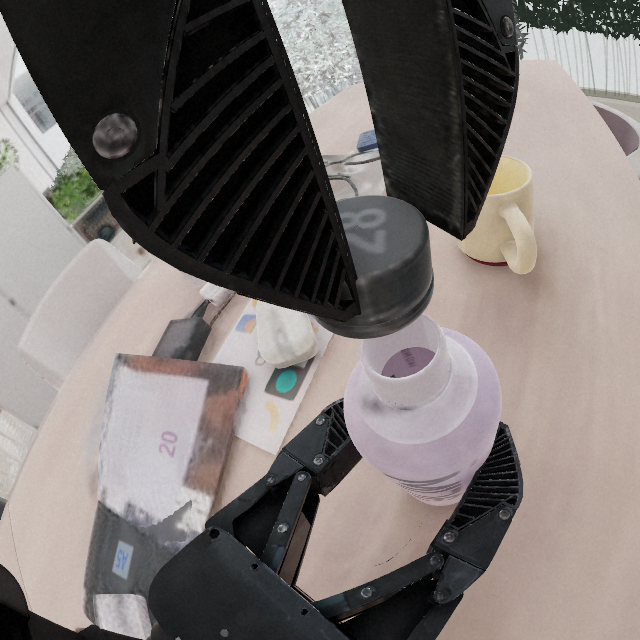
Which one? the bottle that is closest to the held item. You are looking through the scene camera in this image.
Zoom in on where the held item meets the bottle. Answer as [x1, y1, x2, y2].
[230, 190, 500, 460]
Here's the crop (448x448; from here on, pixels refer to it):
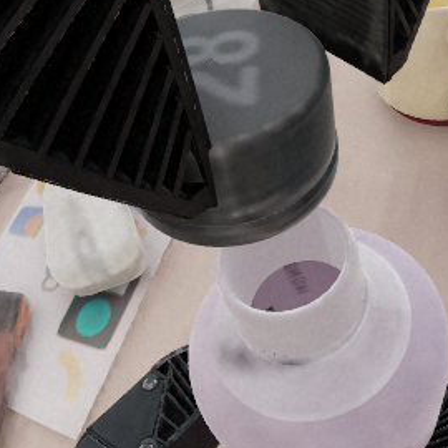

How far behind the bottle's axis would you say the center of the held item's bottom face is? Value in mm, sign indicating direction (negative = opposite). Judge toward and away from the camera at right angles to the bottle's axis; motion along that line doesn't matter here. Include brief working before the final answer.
Bottom at x=231, y=161, bottle at x=282, y=254
Gap along the axis ≈ 20.5 mm
Pushed straight on, it lands at x=266, y=240
Its miss has a component of 19.4 px away from the viewer
Scale that way ≈ 4.71 px/mm
Offset = 19.4 / 4.71 = 4.1 mm
So: 4.1

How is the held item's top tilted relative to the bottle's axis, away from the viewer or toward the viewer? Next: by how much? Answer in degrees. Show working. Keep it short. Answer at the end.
If it were straight, the held item would be seen about 47° from end-on
It's seen about 45° from end-on
Its top leans 47 - 45 = 2° toward the viewer, so its bottom points away from the viewer
So: 2 degrees toward

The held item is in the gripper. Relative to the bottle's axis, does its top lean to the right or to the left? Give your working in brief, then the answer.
Bottom at x=231, y=161
10 mm back along its center line: x=219, y=109
If it were straight, that would be at x=209, y=110
The difference has a component of 9.9 px to the right
At about 7.58 px/mm, that's 9.9 / 7.58 = 1.3 mm
Its top leans asin(1.3 / 10) = 7° that way, so its bottom points to the left
So: right
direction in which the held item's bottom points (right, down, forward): [0.28, 0.61, 0.74]
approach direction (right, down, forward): [0.41, 0.59, 0.69]
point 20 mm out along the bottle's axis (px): x=252, y=177
